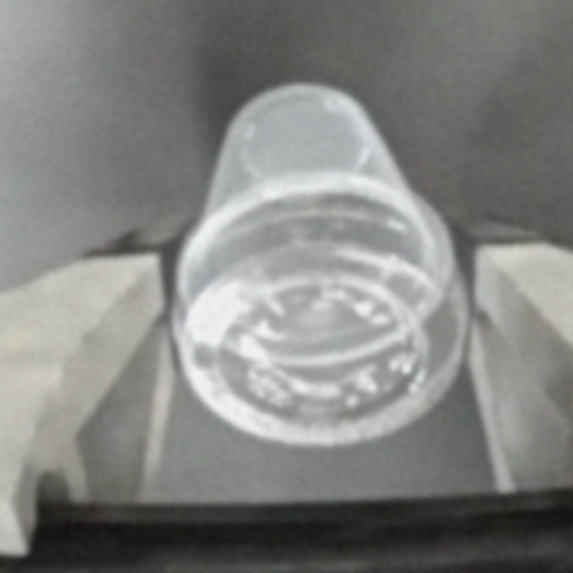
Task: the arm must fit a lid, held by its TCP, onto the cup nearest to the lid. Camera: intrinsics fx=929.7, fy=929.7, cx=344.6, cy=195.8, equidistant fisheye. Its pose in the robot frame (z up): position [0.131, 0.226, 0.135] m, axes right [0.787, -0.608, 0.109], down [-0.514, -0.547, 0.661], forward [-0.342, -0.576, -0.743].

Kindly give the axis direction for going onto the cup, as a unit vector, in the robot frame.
[0.00, 0.00, -1.00]
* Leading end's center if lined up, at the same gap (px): (319, 303)
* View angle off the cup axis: 47°

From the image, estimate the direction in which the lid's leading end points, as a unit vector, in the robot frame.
[-0.01, -0.12, -0.99]
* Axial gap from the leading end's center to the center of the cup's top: 4 mm
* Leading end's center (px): (320, 323)
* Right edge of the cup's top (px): (454, 265)

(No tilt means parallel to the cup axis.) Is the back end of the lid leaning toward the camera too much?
Yes

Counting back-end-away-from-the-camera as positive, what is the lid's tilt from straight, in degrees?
-6 degrees
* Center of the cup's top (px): (316, 282)
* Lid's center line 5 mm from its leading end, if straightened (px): (323, 348)
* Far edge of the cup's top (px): (326, 367)
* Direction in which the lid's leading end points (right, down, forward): [-0.04, -0.58, 0.81]
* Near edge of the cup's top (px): (304, 176)
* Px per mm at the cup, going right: 6.4

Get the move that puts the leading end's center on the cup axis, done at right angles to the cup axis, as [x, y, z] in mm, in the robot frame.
[2.8, 3.9, 0.0]

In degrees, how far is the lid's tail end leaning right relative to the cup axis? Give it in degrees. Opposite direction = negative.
-4
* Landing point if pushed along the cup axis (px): (318, 302)

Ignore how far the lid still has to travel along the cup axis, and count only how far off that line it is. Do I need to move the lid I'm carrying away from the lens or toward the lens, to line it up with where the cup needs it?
I need to move it toward the lens.

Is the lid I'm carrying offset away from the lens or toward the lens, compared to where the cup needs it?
It's offset away from the lens.
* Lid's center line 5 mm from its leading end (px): (321, 346)

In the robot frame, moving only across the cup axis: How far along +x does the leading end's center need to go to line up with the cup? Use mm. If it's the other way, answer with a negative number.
3
